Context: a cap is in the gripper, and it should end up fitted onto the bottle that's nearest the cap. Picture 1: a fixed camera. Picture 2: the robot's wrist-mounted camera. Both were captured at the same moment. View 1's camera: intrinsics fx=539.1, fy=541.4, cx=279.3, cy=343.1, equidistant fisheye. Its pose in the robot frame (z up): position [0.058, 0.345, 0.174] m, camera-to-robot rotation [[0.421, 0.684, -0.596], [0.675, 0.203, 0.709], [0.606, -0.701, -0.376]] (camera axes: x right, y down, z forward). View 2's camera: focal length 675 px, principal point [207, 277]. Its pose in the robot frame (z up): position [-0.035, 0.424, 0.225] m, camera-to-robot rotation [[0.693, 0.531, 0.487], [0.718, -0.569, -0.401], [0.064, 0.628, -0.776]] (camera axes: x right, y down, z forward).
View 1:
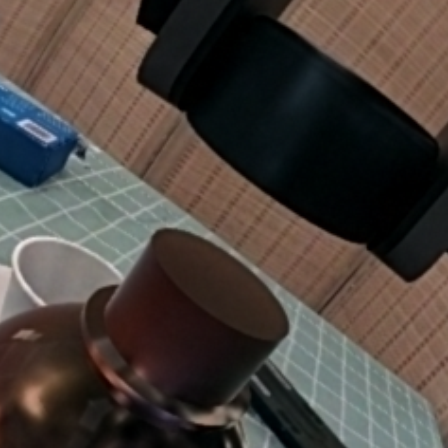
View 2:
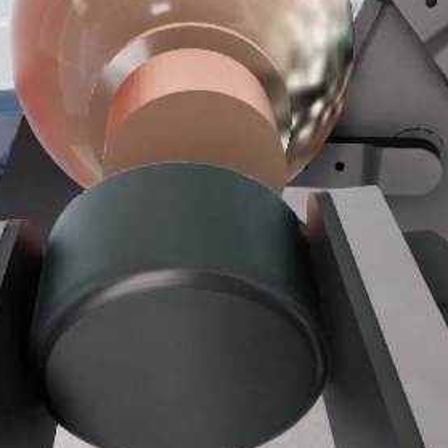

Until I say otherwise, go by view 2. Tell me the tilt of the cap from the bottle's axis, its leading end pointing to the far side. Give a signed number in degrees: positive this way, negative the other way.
-3

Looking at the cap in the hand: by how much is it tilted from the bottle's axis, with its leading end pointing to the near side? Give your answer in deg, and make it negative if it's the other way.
+3

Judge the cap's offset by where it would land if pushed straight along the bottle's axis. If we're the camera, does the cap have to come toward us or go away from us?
toward us

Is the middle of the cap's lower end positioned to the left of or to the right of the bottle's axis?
left
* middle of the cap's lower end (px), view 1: [280, 172]
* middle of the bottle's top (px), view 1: [223, 280]
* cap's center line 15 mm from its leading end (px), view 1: [347, 84]
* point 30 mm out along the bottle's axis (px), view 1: [352, 118]
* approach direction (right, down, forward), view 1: [-0.61, 0.70, 0.38]
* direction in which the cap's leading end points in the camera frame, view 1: [-0.58, 0.69, 0.43]
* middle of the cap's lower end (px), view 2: [179, 273]
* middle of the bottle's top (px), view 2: [195, 178]
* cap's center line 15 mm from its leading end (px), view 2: [180, 373]
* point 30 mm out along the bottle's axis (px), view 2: [210, 331]
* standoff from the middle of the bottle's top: 18.1 mm
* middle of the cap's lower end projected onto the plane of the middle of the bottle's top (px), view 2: [175, 190]
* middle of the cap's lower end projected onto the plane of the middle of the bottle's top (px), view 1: [205, 271]

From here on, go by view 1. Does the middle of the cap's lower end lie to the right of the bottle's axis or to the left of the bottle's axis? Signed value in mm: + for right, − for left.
-3.0

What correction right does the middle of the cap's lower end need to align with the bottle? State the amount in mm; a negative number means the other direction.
+3.0
